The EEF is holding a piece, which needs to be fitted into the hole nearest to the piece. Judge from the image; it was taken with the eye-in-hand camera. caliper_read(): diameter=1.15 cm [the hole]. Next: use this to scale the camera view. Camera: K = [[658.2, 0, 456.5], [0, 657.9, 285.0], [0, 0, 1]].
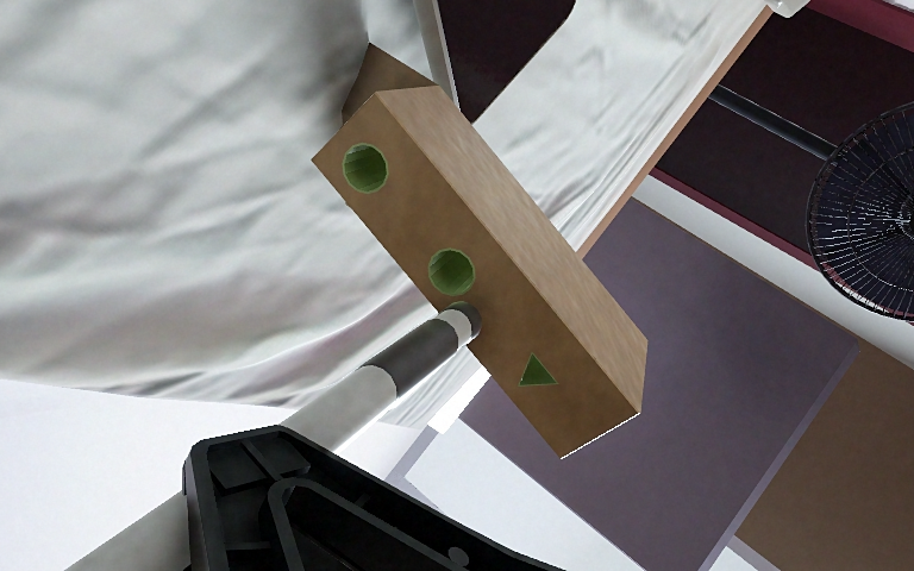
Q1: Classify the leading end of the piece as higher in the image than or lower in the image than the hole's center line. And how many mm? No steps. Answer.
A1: lower, 10.1 mm
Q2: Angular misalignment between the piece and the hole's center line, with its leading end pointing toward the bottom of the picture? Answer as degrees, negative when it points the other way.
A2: 5
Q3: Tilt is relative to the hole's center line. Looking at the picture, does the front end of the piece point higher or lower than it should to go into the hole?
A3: lower
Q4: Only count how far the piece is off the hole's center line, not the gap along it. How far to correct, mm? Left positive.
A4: 5.0 mm
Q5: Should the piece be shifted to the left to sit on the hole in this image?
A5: Yes
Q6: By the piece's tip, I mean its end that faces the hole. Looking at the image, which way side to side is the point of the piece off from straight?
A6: Right
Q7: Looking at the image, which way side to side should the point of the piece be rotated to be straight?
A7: Left
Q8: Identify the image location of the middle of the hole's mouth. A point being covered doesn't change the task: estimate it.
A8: (451,272)
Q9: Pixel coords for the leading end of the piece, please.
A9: (464,319)
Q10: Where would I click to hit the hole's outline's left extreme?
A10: (429,270)
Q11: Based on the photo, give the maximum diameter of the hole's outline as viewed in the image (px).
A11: 46 px
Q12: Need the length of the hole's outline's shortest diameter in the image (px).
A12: 41 px
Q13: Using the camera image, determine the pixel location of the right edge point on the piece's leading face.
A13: (483,322)
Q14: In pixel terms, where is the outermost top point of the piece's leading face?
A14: (464,300)
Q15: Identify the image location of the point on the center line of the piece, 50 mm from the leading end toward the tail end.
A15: (365,395)
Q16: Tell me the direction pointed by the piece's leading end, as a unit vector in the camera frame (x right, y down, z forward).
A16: [0.35, -0.22, 0.91]
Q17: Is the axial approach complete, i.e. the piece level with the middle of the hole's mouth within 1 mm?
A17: no
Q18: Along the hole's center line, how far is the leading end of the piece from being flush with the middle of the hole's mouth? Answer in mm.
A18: 5.4 mm
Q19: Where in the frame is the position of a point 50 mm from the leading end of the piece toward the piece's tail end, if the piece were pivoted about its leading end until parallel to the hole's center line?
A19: (381,420)
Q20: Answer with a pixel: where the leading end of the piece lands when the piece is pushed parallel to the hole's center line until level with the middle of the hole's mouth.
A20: (470,312)
